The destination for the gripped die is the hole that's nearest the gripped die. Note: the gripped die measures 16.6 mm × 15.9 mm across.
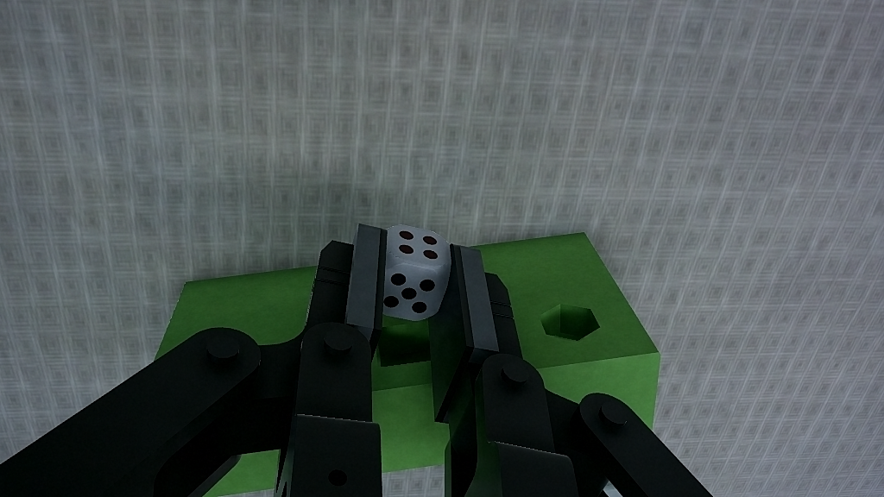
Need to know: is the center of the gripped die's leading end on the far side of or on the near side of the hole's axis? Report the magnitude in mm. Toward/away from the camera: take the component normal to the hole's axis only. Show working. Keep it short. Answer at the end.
Leading end at [400, 298], hole at [409, 342]
Gap along the axis ≈ 16.5 mm
Pushed straight in, it lands at [407, 351]
Its miss has a component of 8.7 px to the near side
Scale that way ≈ 2.42 px/mm
Offset = 8.7 / 2.42 = 3.6 mm
So: near side, 3.6 mm
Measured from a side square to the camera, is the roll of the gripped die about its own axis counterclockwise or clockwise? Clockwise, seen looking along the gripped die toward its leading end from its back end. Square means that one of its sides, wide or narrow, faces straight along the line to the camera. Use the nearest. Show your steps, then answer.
Across its leading end, its midline runs from [367, 292] to [433, 305]
Square to the camera, that would run from [368, 288] to [432, 309]
So it's rolled about 11° counterclockwise
So: counterclockwise
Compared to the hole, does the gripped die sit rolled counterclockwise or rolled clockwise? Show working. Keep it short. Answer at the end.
Across its leading end, its midline runs from [367, 292] to [433, 305]
Matched to the hole, that would run from [367, 293] to [432, 303]
So it's rolled about 4° clockwise
So: clockwise
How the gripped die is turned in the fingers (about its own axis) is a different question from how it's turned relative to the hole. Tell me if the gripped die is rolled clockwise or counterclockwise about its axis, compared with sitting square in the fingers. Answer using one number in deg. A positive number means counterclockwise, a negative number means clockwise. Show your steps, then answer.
Across its leading end, its midline runs from [367, 292] to [433, 305]
Square in the fingers, that would run from [367, 292] to [433, 305]
So it's rolled about 0°
So: 0
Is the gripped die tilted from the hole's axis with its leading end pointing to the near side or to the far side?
far side
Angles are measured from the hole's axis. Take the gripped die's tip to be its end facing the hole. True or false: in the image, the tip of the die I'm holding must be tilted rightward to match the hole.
True
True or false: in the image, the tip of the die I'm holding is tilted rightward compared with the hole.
False
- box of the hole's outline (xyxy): [375, 319, 445, 367]
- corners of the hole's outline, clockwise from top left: [375, 328], [438, 319], [445, 358], [377, 367]
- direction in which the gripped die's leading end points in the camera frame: [-0.28, 0.79, 0.54]
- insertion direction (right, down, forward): [0.08, 0.86, 0.51]
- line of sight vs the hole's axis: 52 degrees
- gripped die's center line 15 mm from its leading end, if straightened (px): [393, 245]
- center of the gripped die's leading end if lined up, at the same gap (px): [402, 290]
